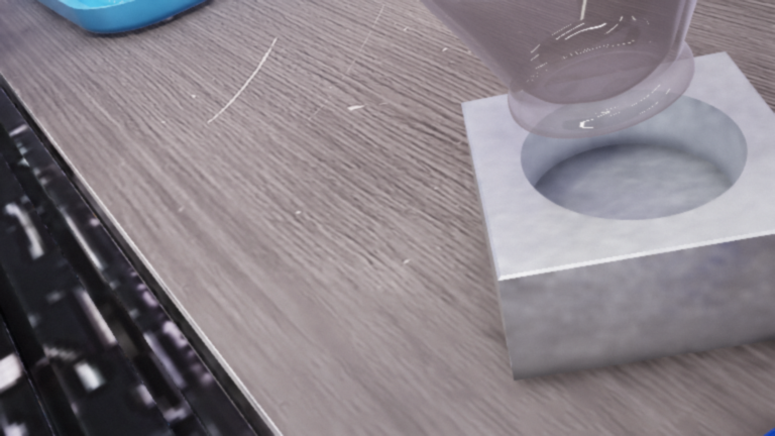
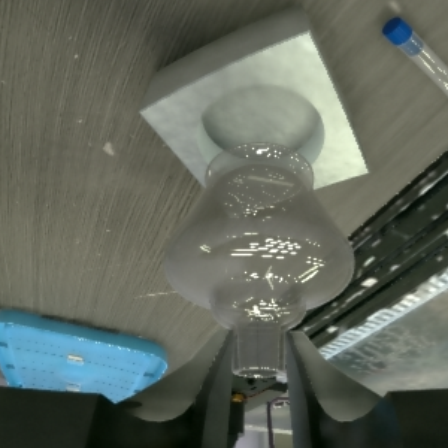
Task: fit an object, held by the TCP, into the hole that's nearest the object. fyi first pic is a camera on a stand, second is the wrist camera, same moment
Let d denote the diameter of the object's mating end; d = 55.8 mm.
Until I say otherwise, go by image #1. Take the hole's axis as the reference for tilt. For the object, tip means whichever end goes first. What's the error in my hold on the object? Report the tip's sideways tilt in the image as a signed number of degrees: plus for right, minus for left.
10°
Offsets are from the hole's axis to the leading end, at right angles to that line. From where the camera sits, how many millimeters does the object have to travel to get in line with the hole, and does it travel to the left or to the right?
7.9 mm, to the right
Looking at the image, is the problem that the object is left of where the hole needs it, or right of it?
It's left of it.
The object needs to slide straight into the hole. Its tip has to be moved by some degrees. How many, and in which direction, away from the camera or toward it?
3 degrees, away from the camera.
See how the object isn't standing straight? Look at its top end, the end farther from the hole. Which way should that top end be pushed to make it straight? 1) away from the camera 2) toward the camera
2
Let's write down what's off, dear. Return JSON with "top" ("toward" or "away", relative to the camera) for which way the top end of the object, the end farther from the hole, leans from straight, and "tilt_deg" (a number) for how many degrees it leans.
{"top": "away", "tilt_deg": 3}
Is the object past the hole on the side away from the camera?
Yes
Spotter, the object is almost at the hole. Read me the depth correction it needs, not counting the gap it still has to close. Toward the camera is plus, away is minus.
+2.3 mm
